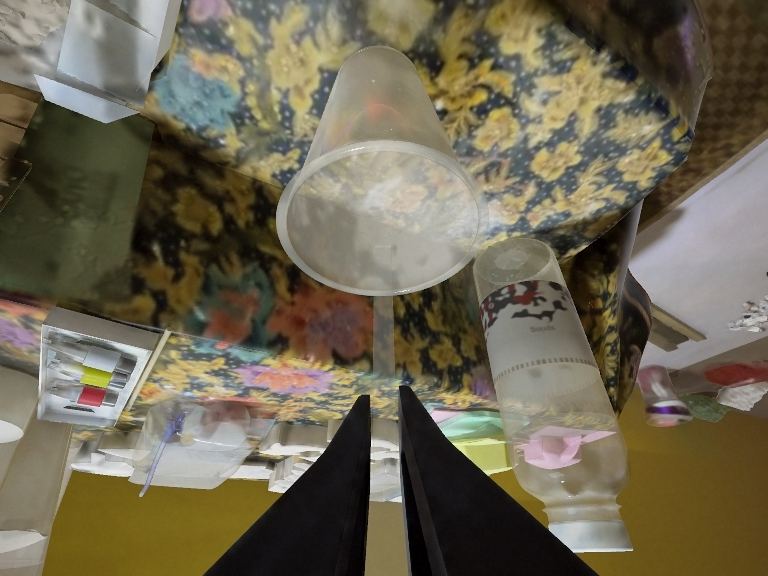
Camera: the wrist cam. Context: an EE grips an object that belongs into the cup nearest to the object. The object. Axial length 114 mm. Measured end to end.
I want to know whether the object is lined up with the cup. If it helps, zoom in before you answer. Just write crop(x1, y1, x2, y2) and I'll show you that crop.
crop(190, 0, 580, 390)
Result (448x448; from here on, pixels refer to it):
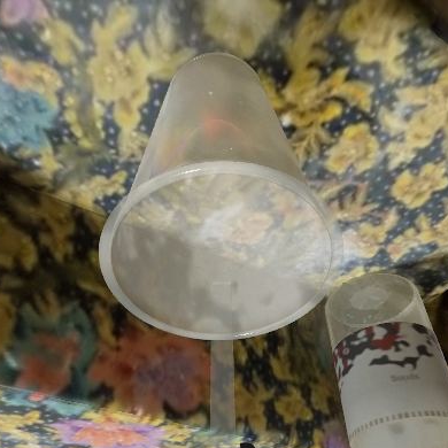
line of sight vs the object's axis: 51.9°
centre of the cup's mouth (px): (221, 272)
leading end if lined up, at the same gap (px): (221, 275)
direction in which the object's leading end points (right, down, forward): [-0.01, -0.85, 0.52]
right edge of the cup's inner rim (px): (331, 268)
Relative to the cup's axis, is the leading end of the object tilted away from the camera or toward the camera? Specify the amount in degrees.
toward, 5.1°
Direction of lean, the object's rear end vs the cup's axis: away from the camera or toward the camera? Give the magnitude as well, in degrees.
away, 5.1°
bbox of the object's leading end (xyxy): [211, 280, 231, 283]
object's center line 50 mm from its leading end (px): (223, 419)
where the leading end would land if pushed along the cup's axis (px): (221, 278)
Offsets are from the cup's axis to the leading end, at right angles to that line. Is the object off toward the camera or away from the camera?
away from the camera
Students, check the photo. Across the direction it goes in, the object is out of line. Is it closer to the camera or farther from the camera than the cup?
Farther
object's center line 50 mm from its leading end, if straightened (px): (226, 413)
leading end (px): (221, 281)
